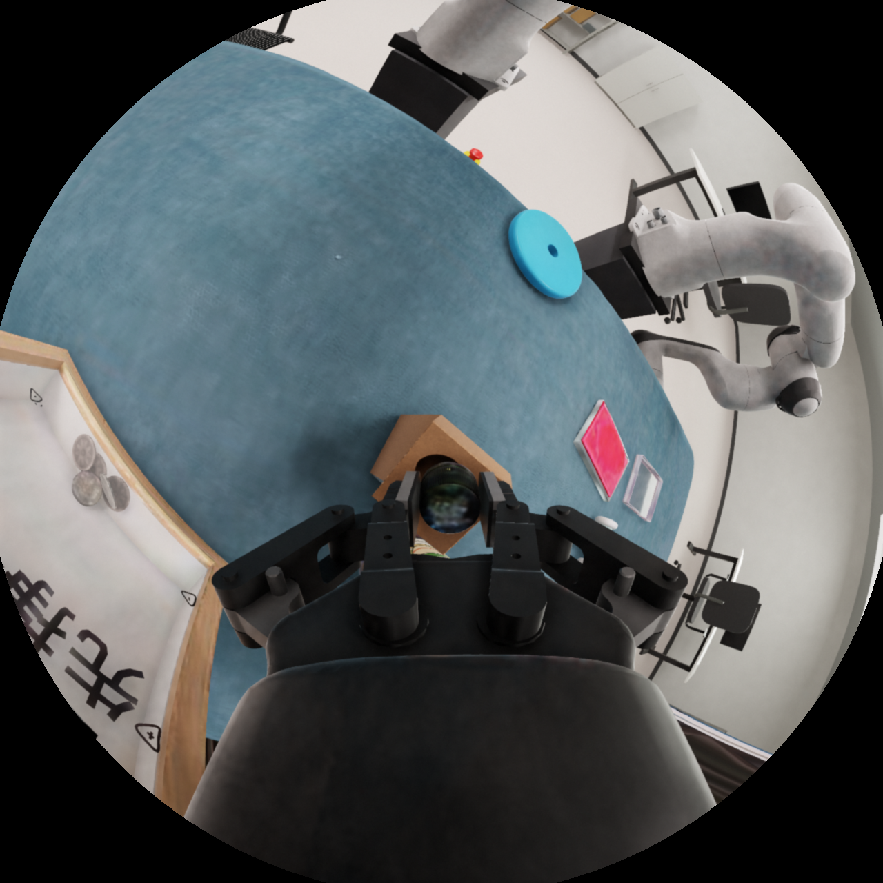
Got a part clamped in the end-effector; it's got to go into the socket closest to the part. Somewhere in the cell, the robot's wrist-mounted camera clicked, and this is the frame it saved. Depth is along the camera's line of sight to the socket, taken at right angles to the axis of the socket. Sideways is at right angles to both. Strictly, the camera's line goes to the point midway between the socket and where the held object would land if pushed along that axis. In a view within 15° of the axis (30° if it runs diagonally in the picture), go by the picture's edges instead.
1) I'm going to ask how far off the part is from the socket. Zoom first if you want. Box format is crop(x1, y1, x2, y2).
crop(400, 400, 540, 540)
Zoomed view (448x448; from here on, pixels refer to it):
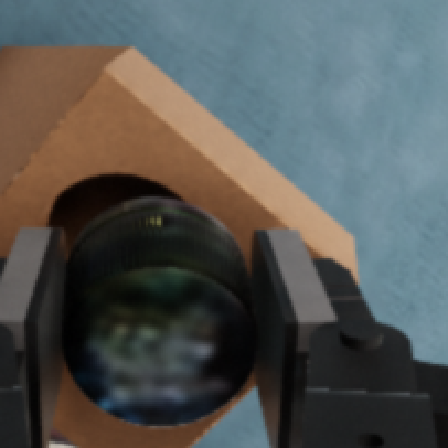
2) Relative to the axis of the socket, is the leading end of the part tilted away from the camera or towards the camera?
Towards
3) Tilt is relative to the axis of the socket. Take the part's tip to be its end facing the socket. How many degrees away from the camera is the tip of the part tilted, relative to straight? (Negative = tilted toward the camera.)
-7°
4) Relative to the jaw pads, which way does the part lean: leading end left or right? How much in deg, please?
Left, 2°
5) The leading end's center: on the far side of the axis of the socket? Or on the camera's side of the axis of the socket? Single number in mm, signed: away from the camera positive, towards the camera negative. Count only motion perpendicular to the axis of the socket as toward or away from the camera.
-4.6
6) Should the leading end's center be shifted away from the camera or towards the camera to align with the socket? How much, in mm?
Away, 4.6 mm
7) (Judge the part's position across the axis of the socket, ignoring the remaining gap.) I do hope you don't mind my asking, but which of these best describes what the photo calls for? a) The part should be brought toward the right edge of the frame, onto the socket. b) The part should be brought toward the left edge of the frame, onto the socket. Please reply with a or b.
b
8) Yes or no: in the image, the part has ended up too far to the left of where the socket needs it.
No
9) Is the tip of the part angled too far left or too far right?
Too far left
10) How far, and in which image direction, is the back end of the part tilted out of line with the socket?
14° to the right
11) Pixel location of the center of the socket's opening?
(122, 271)
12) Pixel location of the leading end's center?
(156, 277)
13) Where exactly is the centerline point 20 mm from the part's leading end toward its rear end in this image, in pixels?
(160, 351)
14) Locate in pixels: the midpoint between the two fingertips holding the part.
(158, 302)
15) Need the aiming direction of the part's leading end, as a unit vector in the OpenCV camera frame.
[-0.01, -0.42, 0.91]
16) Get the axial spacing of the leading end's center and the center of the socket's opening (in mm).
6.9 mm
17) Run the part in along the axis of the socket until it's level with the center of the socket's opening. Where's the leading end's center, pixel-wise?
(162, 263)
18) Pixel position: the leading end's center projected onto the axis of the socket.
(114, 285)
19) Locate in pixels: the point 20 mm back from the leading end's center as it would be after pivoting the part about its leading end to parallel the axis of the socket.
(135, 325)
